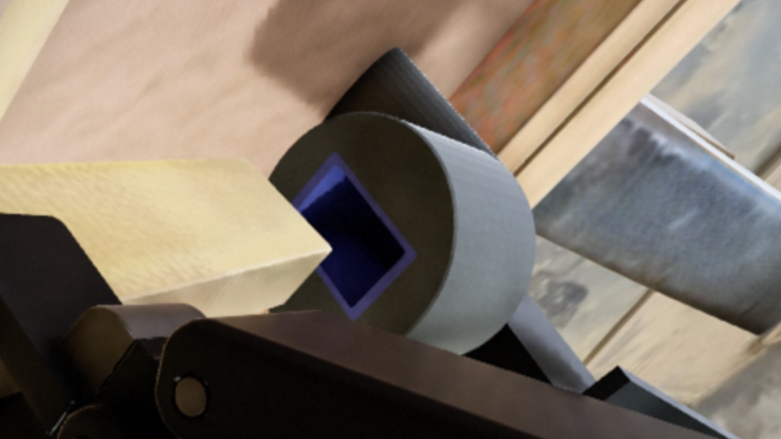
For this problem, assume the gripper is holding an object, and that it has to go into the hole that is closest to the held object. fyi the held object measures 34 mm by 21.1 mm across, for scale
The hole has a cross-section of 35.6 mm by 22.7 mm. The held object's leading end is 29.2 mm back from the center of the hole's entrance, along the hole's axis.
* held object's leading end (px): (264, 231)
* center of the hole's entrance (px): (343, 235)
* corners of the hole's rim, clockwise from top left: (336, 162), (406, 252), (351, 309), (287, 220)
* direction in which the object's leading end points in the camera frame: [0.53, -0.18, 0.83]
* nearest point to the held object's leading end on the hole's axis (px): (277, 222)
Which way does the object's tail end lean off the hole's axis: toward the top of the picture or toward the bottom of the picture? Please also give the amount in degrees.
9 degrees down
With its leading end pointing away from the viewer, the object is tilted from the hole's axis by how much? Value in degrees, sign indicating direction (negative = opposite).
14
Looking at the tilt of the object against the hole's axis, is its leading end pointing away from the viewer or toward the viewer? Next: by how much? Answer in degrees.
14 degrees away
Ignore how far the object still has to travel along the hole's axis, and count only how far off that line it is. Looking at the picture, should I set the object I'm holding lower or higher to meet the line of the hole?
higher
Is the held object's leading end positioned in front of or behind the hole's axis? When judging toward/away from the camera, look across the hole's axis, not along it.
behind
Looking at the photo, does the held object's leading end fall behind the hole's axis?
yes
